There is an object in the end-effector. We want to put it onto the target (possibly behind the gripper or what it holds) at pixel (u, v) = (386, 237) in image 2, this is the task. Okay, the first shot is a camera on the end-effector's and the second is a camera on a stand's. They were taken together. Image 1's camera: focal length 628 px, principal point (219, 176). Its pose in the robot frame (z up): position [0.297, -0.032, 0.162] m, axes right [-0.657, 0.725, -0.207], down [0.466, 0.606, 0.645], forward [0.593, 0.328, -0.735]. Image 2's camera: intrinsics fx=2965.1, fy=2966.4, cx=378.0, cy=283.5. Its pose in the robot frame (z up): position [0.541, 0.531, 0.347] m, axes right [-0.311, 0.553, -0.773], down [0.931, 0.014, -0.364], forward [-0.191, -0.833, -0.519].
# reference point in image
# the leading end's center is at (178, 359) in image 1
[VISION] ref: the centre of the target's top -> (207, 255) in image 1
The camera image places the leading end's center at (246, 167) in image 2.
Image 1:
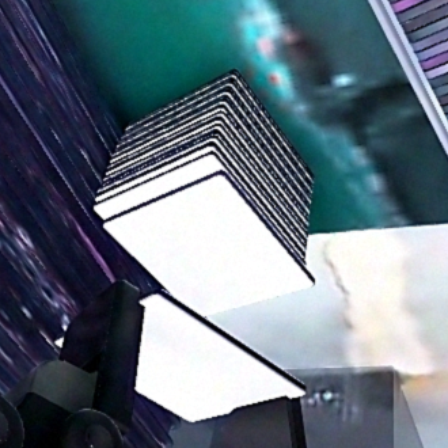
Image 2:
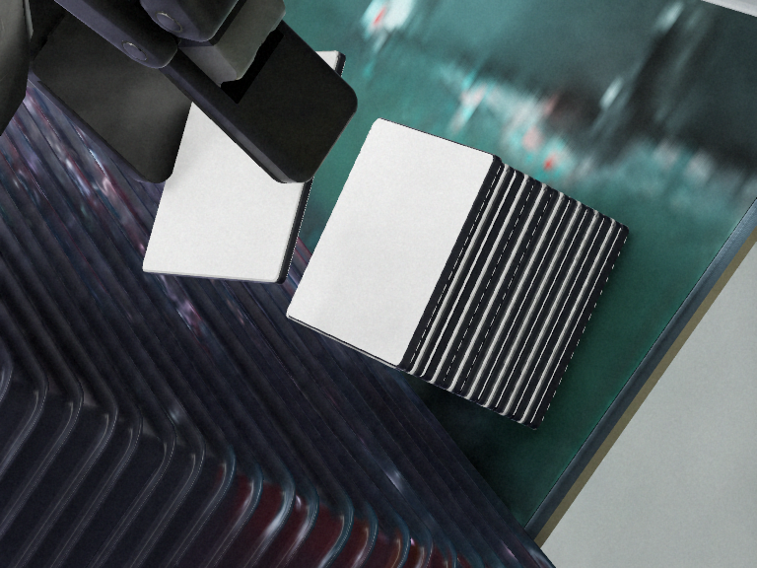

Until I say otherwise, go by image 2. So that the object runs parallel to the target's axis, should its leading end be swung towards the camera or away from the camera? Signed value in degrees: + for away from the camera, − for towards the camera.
-4
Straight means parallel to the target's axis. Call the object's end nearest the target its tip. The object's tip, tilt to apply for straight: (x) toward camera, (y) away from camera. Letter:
x
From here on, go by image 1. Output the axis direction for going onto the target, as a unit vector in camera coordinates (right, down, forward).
[0.21, -0.65, 0.74]
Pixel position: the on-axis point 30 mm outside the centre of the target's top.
(181, 341)
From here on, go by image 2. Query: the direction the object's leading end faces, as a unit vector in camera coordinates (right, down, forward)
[0.77, 0.28, 0.58]
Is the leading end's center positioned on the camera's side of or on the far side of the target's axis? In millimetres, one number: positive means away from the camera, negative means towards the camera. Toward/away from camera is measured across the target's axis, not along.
-0.2
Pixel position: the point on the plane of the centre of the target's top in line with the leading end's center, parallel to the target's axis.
(388, 236)
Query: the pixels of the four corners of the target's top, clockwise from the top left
(376, 114), (496, 153), (397, 369), (284, 316)
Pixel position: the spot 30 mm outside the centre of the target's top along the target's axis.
(267, 179)
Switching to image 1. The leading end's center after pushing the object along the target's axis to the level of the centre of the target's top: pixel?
(209, 255)
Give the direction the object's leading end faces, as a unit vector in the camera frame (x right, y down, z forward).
[0.22, -0.71, 0.66]
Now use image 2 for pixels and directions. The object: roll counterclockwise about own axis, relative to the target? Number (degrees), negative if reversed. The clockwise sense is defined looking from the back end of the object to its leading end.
+11
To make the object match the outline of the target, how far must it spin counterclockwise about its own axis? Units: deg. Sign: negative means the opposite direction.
-11
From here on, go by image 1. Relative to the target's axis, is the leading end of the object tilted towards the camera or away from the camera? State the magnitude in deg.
Towards, 6°
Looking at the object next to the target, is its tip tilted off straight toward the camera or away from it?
Its tip is tilted off toward the camera.
